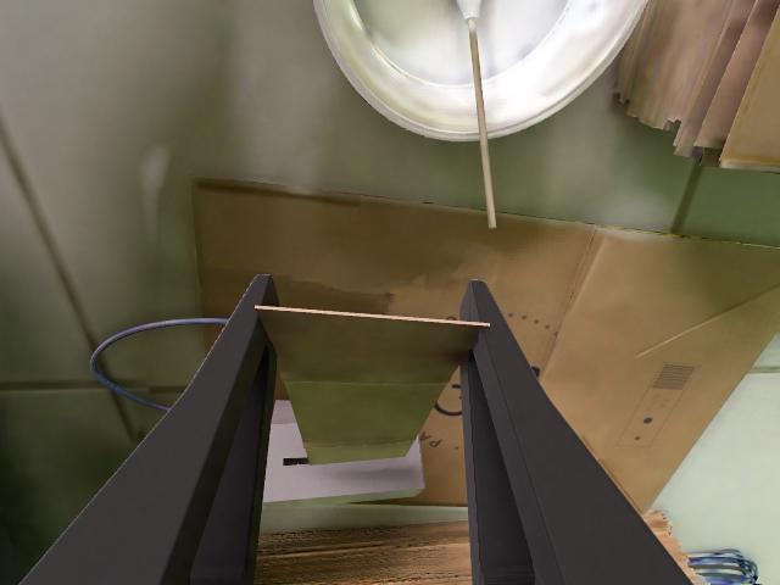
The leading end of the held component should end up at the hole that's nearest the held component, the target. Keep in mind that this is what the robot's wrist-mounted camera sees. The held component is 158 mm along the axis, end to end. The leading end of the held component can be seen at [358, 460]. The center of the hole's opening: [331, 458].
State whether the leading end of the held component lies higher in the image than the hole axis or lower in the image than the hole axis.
Lower

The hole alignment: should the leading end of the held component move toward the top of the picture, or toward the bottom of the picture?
Up

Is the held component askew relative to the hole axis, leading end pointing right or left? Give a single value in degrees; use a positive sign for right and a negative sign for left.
3.7

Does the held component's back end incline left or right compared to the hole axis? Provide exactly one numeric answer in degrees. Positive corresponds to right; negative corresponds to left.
-3.7

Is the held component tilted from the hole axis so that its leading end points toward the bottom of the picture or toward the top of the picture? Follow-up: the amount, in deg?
Up, 0.7°

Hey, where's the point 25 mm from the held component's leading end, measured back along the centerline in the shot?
[359, 449]

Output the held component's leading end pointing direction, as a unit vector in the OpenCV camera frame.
[-0.07, 0.48, 0.88]

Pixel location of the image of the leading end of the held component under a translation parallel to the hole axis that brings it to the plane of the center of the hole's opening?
[355, 467]
